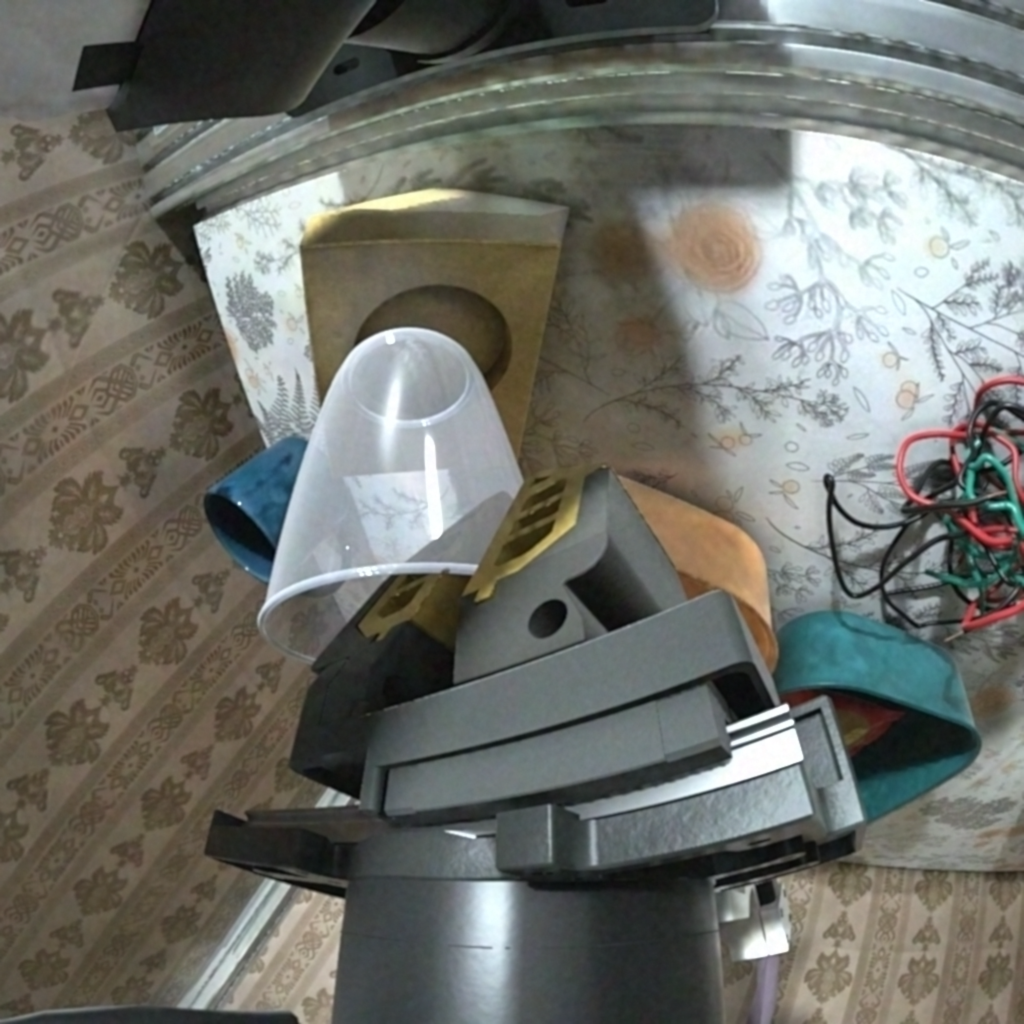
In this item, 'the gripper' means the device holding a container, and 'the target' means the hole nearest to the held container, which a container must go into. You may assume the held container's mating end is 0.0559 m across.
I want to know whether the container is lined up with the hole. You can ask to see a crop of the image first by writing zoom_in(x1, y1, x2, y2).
zoom_in(140, 190, 610, 660)
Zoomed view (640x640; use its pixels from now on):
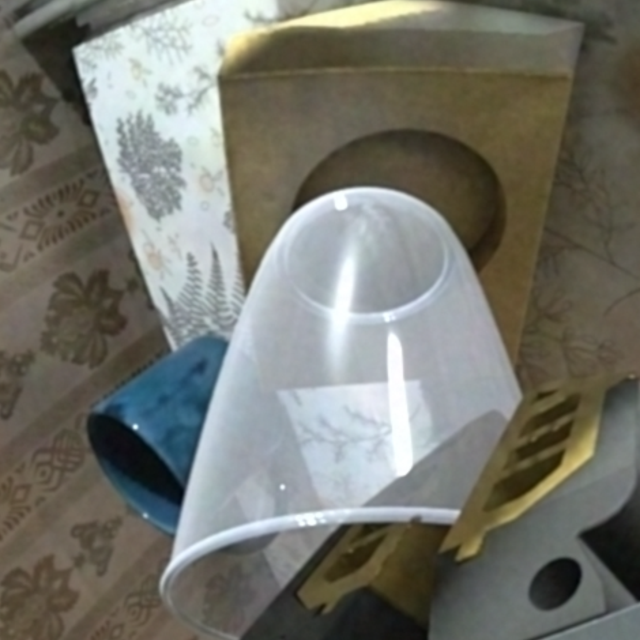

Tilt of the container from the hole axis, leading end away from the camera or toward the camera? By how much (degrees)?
toward, 5.7°

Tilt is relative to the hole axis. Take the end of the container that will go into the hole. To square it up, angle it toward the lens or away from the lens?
Away from the lens
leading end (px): (365, 258)
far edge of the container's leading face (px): (375, 319)

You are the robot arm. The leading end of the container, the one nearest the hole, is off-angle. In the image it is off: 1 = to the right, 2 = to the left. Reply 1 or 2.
1
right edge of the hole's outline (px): (507, 213)
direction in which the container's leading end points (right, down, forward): [-0.13, -0.85, 0.52]

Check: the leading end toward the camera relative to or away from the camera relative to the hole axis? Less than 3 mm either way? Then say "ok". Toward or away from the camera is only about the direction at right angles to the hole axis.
away

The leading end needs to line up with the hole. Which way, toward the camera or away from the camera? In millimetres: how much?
toward, 6 mm
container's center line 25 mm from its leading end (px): (365, 327)
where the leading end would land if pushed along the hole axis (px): (364, 249)
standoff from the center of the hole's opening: 4 mm
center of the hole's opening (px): (399, 226)
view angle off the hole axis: 34.8°
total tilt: 7.0°
